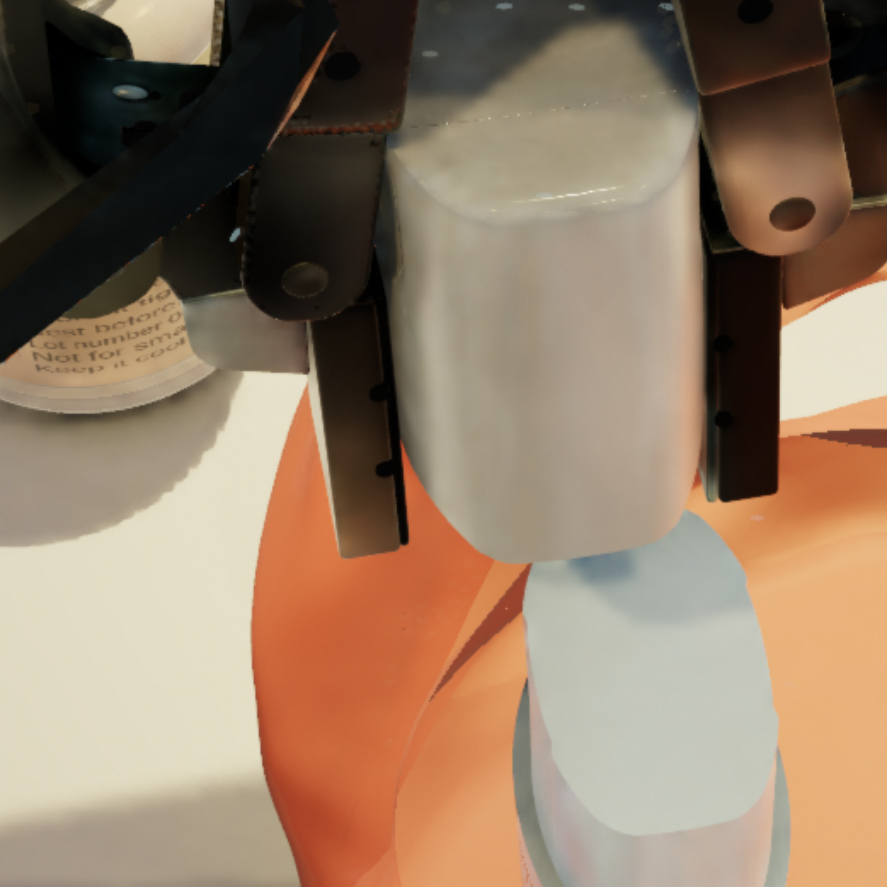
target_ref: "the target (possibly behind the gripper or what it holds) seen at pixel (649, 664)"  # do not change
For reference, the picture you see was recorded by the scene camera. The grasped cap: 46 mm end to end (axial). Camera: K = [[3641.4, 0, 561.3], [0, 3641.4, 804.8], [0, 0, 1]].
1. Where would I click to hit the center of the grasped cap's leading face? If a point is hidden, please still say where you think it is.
(545, 389)

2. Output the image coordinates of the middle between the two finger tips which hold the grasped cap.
(541, 455)

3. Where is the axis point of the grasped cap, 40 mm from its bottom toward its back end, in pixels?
(526, 75)

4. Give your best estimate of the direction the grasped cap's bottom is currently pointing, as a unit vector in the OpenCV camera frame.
[0.04, 0.61, 0.79]

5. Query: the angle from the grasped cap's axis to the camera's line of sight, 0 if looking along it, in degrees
44.5°

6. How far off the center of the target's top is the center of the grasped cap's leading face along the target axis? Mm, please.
32.4 mm

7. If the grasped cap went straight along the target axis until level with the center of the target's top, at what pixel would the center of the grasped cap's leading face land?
(555, 567)

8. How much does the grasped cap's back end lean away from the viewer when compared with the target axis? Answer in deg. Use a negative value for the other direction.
9.2

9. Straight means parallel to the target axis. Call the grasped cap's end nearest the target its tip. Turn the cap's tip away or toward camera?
away

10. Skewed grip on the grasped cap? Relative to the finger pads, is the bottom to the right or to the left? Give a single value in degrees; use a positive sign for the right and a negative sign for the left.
0.0

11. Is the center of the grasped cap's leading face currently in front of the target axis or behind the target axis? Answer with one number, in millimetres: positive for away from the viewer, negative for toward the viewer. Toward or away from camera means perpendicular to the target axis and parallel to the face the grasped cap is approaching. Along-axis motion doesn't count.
12.4

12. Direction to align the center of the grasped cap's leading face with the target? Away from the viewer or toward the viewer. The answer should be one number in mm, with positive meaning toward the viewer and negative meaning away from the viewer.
12.4
